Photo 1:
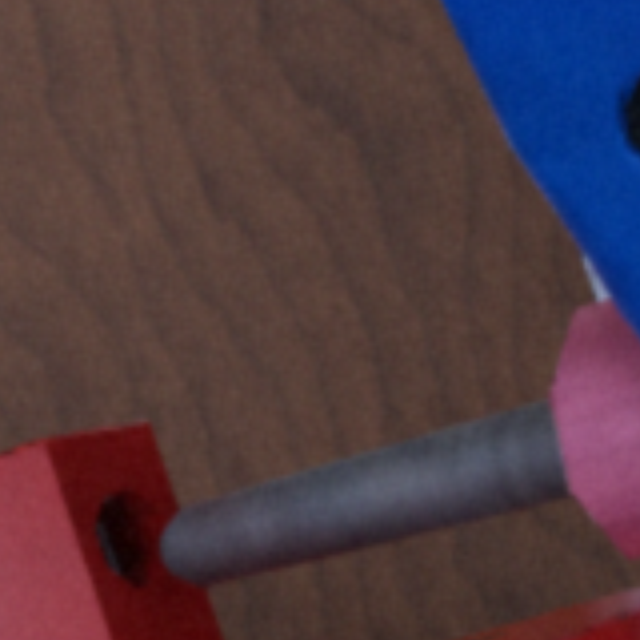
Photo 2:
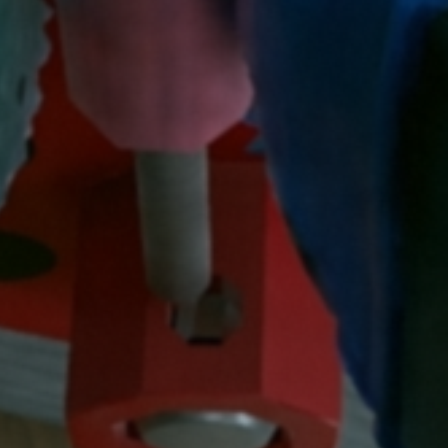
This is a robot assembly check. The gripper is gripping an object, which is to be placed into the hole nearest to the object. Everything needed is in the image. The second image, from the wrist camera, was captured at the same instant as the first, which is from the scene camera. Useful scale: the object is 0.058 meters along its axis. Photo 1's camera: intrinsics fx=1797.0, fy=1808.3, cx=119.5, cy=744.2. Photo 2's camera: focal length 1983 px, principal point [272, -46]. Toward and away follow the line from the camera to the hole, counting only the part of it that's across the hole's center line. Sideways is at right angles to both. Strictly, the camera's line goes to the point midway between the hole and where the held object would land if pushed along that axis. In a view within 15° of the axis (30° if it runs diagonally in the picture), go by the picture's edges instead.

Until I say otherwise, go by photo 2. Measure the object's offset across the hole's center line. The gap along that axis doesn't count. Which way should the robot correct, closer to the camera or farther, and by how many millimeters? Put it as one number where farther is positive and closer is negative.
-1.6 mm
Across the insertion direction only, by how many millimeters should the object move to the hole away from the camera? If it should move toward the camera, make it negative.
-1.6 mm
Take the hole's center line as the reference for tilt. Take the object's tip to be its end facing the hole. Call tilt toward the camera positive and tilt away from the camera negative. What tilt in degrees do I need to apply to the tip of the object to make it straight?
-6°
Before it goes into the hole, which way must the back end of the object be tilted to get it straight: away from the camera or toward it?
The back end must be tilted 6° toward the camera.
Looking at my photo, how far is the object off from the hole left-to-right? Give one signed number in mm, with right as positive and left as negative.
-2.0 mm
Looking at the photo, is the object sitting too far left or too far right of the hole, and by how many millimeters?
Too far left, 2.0 mm
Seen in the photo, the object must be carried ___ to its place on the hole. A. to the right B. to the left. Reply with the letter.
A
